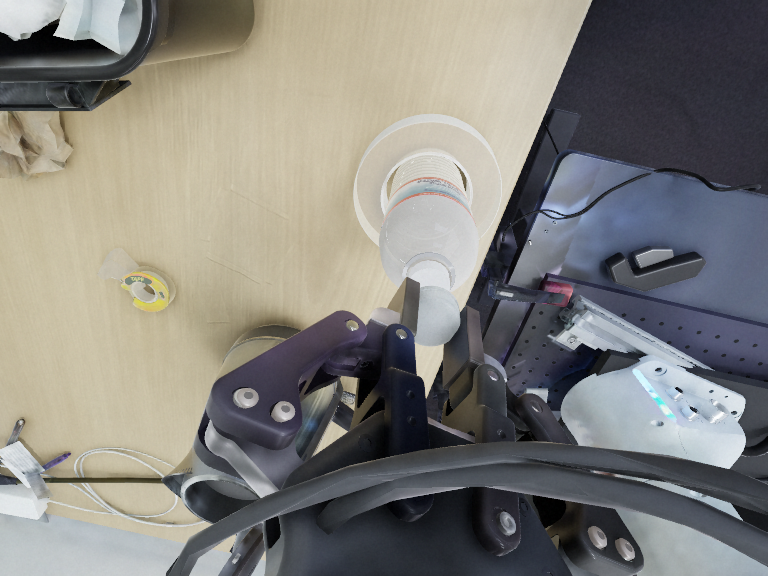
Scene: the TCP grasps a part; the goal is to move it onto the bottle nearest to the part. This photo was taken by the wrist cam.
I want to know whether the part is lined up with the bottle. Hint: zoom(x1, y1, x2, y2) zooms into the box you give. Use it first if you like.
zoom(370, 240, 480, 350)
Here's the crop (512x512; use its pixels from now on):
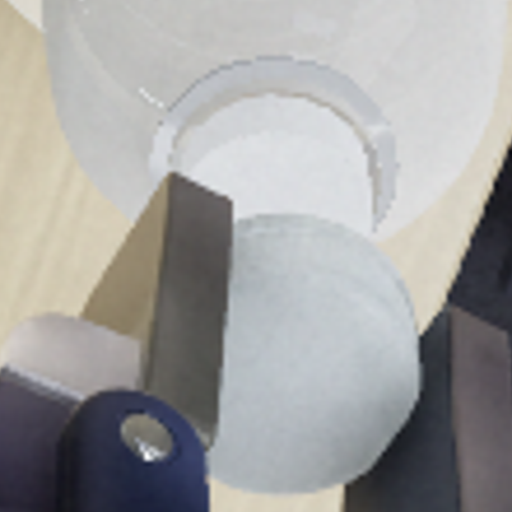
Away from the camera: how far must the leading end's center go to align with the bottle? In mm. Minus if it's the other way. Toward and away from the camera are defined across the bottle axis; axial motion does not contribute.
-2
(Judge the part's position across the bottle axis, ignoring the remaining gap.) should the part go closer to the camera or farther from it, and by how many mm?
closer to the camera, 2 mm
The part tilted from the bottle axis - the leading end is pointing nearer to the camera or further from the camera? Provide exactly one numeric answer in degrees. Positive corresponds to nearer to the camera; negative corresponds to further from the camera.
-3
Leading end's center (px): (279, 331)
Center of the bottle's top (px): (274, 218)
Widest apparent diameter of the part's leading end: 270 px
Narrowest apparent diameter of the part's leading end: 230 px
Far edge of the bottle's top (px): (276, 301)
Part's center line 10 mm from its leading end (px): (283, 382)
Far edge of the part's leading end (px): (281, 443)
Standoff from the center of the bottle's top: 20 mm
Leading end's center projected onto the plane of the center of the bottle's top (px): (277, 234)
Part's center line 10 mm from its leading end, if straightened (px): (280, 387)
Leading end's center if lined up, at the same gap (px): (276, 314)
